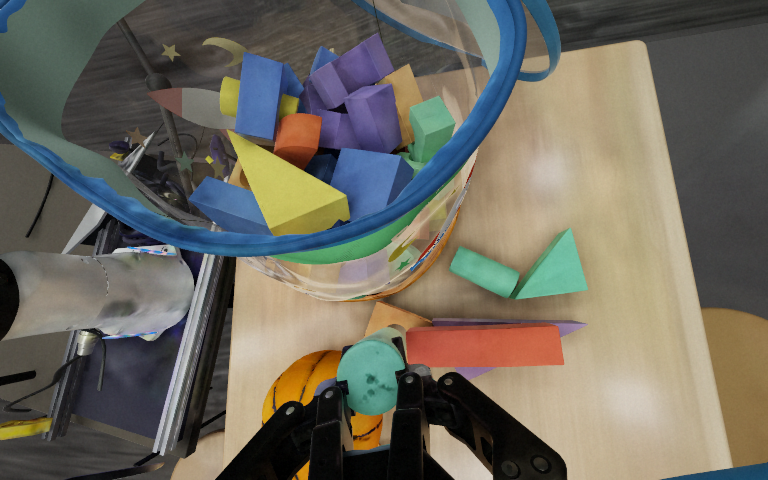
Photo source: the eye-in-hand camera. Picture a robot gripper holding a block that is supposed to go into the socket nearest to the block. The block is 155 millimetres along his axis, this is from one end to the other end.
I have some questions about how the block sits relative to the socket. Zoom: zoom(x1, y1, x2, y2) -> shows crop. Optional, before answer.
zoom(300, 270, 440, 410)
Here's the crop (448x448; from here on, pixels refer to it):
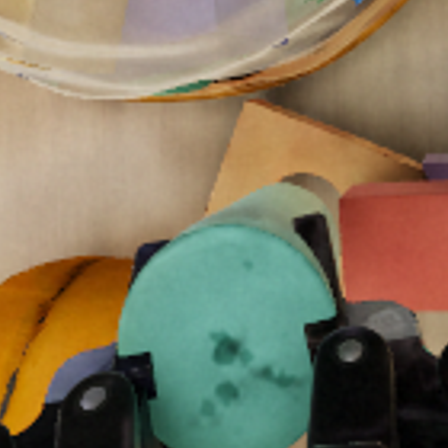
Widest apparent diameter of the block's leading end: 120 px
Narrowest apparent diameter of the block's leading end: 112 px
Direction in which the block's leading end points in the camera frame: [0.08, 0.25, 0.96]
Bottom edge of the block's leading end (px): [282, 303]
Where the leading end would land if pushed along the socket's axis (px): [312, 212]
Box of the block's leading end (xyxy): [226, 183, 339, 302]
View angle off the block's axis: 7°
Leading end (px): [282, 242]
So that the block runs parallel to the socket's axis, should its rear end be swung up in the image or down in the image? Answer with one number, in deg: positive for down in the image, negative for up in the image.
5
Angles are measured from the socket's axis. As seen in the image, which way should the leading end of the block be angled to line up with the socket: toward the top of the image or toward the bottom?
top
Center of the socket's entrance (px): [303, 224]
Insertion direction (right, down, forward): [0.20, 0.17, 0.96]
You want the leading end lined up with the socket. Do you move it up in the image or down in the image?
Down
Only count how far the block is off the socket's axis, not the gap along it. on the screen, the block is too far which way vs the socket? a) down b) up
b
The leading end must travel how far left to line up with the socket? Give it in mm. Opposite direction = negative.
4
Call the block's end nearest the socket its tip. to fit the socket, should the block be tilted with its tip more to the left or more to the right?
right
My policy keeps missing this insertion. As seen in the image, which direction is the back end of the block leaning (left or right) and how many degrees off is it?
Right, 7 degrees
